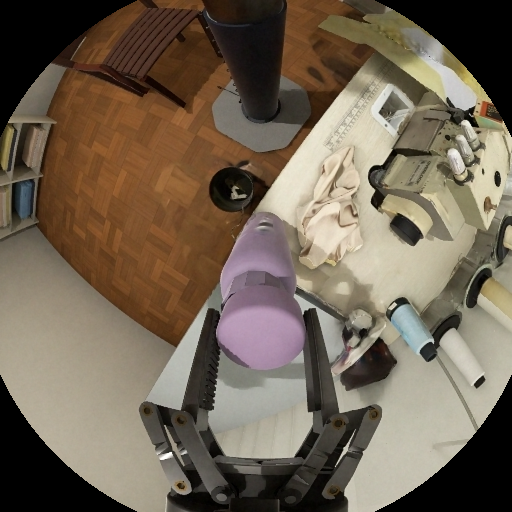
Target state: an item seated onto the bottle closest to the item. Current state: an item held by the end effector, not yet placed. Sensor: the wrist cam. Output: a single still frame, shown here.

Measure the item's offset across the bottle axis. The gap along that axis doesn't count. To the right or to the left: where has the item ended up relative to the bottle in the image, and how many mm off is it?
To the right, 5.8 mm

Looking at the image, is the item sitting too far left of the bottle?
No

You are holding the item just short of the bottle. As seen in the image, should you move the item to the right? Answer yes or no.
No

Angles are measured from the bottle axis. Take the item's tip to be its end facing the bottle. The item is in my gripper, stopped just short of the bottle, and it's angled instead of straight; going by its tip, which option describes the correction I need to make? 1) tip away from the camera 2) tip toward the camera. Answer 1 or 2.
2

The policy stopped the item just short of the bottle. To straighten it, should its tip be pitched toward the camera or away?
Its tip should be pitched toward the camera.

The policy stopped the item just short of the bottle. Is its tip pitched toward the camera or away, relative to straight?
Its tip is pitched away from the camera.
